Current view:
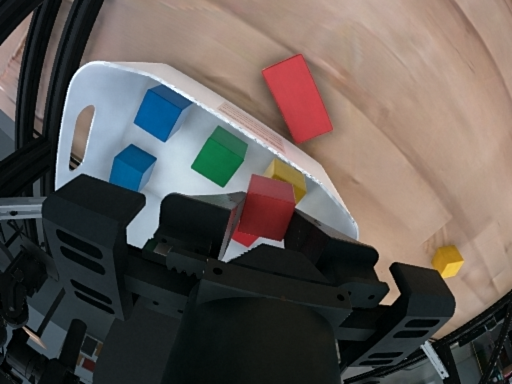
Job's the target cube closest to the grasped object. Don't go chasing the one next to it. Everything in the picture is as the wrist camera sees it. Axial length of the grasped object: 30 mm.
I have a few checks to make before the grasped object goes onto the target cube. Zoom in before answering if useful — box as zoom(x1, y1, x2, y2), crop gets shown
zoom(210, 120, 340, 250)
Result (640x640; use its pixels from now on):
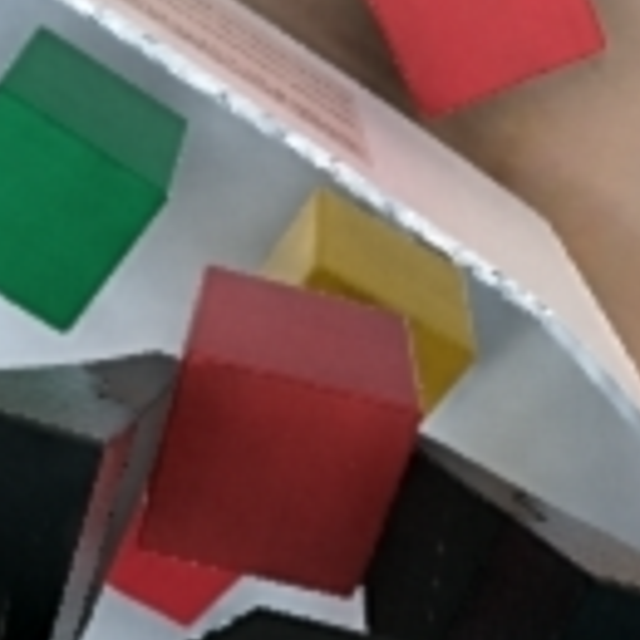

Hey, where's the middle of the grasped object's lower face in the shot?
x=280, y=377

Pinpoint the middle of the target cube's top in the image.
x=346, y=382

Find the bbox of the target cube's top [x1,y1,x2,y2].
[214, 264, 482, 487]

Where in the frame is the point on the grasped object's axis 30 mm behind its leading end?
x=274, y=486

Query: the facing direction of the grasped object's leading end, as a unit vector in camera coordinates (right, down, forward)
[0.06, -0.44, 0.90]

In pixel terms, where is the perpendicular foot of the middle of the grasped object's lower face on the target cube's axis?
x=346, y=416

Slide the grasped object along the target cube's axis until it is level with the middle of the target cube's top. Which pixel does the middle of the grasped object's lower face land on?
x=283, y=344

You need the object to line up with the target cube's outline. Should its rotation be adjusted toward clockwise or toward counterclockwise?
It should be adjusted toward clockwise.

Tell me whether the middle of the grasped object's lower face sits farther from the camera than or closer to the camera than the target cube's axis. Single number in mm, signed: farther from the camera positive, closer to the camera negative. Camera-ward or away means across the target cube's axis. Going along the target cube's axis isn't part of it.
-7

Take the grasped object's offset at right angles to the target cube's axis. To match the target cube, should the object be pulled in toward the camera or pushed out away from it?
Pushed out

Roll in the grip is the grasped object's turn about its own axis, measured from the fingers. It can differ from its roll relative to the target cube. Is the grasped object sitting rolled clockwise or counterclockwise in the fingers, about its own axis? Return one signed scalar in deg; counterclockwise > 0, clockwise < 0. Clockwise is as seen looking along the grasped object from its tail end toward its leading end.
2

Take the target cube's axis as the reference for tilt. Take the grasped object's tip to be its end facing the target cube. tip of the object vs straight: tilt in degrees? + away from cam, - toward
+7°

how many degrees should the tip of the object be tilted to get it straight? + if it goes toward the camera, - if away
+7°

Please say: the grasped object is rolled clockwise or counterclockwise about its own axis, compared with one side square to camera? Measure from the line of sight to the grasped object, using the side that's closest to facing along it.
clockwise

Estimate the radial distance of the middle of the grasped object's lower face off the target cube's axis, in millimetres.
12 mm
